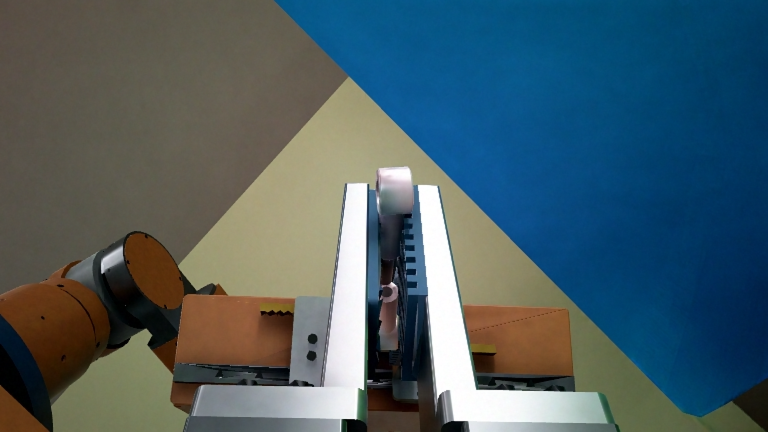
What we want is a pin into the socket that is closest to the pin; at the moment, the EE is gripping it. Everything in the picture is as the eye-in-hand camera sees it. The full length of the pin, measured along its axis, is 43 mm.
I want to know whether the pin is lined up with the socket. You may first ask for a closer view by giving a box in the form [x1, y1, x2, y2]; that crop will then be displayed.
[320, 180, 450, 310]
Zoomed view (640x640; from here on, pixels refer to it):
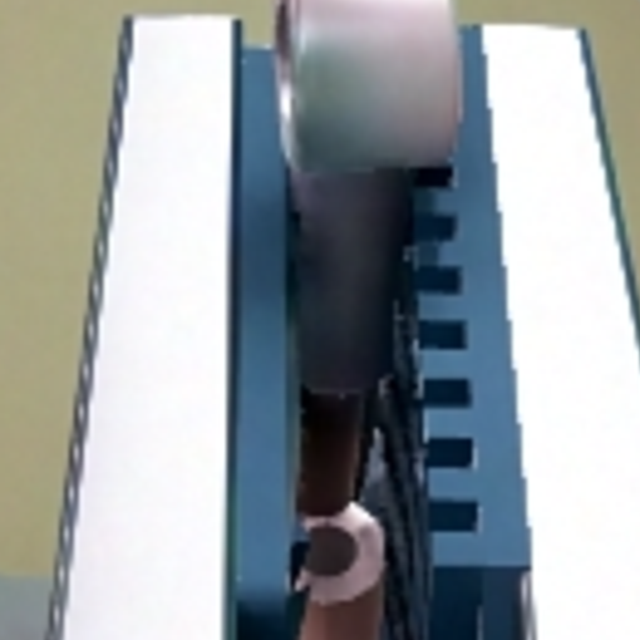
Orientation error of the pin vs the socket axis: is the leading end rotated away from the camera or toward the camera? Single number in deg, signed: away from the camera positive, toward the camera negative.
-2
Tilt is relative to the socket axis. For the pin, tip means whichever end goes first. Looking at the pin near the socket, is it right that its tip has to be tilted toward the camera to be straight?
No
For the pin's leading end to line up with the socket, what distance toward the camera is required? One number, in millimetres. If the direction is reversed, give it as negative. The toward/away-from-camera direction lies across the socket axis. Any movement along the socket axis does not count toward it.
2
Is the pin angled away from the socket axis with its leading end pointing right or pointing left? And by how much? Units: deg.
Right, 1°
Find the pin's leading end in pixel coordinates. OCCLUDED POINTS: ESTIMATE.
[321, 495]
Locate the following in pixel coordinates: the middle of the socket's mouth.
[326, 552]
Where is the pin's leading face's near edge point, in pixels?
[318, 522]
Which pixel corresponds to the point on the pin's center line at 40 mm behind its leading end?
[367, 22]
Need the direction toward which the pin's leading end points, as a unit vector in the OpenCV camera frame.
[-0.05, 0.59, 0.81]
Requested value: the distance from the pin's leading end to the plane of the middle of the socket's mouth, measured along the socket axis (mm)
3 mm
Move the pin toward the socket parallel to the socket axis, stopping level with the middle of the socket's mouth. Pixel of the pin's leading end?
[318, 522]
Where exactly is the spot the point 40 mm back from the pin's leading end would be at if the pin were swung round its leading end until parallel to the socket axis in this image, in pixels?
[372, 46]
